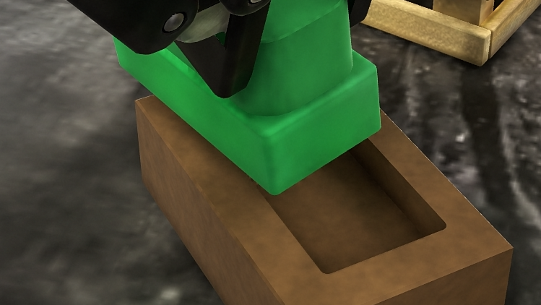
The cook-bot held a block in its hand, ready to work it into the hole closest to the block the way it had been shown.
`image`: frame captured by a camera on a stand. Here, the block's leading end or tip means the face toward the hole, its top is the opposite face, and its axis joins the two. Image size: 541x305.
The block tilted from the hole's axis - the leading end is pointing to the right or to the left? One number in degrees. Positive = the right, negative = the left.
+6
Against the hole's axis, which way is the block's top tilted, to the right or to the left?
left
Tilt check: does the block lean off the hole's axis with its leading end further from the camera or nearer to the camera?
further
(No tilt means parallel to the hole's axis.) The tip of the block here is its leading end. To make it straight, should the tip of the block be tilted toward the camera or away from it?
The tip should be tilted 4° toward the camera.
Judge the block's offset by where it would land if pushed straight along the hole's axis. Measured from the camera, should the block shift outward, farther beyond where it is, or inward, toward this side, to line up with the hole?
Inward
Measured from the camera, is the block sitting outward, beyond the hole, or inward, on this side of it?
Outward
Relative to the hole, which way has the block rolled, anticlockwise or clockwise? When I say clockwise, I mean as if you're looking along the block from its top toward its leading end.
anticlockwise
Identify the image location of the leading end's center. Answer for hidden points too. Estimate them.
[245, 94]
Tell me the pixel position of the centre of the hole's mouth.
[318, 167]
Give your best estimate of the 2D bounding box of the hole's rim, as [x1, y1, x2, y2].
[199, 78, 449, 275]
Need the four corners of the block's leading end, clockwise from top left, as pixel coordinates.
[117, 63], [220, 7], [383, 128], [274, 198]
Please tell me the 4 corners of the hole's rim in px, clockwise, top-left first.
[199, 113], [312, 78], [449, 227], [324, 275]
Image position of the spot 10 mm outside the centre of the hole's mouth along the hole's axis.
[318, 135]
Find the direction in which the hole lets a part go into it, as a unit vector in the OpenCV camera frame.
[-0.02, 0.78, 0.63]
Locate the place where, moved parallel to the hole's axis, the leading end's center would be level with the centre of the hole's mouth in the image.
[246, 145]
